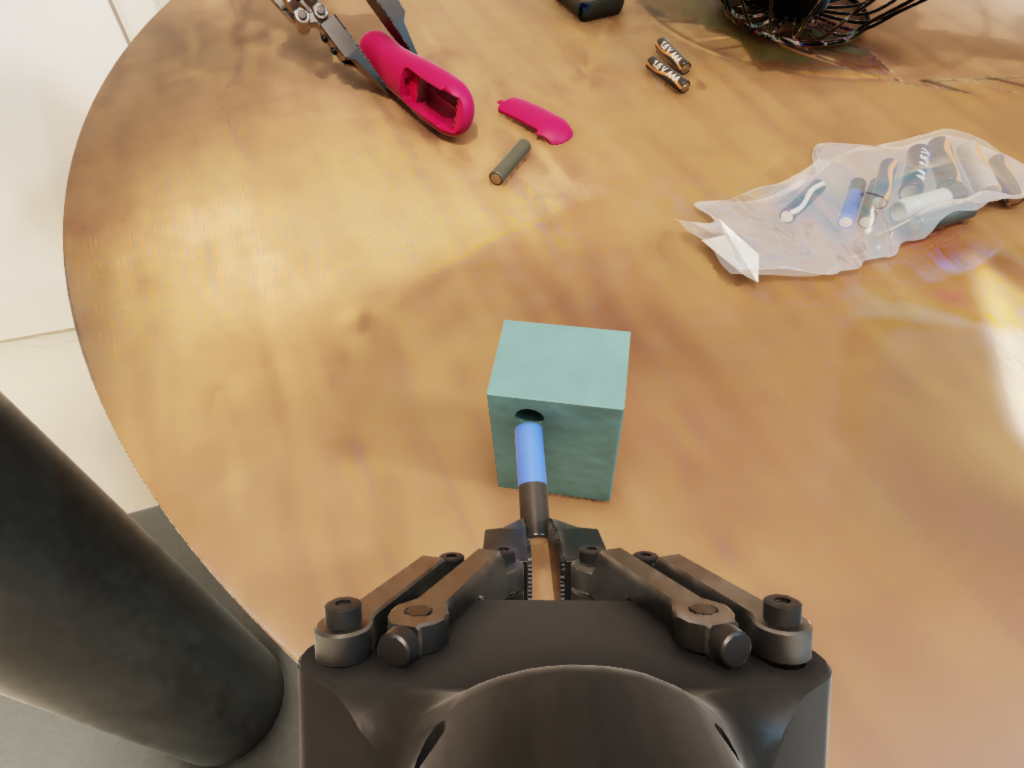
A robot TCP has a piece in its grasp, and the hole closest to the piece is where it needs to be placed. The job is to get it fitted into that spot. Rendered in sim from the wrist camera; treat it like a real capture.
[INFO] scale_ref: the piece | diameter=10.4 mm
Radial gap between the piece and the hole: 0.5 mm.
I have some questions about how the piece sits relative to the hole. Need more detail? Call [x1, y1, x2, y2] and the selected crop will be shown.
[440, 370, 580, 510]
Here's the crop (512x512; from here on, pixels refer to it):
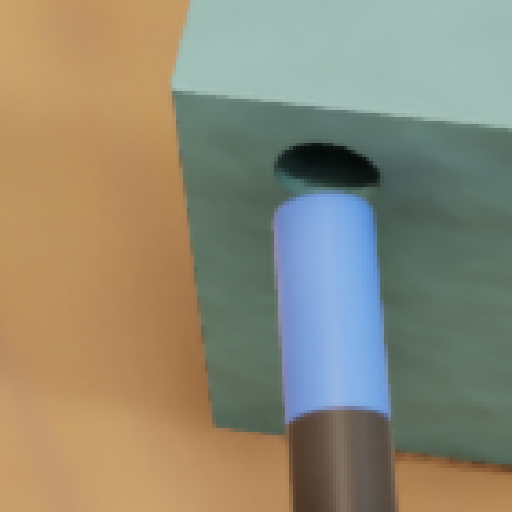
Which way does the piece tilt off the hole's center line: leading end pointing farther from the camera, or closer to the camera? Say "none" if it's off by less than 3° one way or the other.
closer
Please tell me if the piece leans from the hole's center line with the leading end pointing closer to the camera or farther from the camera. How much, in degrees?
closer, 6°
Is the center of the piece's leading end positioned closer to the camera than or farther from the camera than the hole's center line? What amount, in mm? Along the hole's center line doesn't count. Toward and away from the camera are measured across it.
farther, 0.3 mm
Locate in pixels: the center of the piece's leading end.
[322, 203]
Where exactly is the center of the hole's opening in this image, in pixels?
[327, 174]
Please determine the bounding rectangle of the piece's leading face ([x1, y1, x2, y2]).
[273, 181, 371, 225]
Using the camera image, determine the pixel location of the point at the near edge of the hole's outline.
[333, 144]
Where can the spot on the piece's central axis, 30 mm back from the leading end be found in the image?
[342, 480]
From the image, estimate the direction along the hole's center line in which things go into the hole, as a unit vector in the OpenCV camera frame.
[0.17, -0.79, 0.59]
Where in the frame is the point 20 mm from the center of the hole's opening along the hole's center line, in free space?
[297, 339]
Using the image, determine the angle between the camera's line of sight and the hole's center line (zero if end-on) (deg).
56°
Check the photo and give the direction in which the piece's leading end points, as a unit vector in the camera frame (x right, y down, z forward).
[-0.05, -0.87, 0.49]
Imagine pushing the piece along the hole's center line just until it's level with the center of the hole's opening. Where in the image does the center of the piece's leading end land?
[327, 176]
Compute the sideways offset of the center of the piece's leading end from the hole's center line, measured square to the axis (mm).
0.3 mm
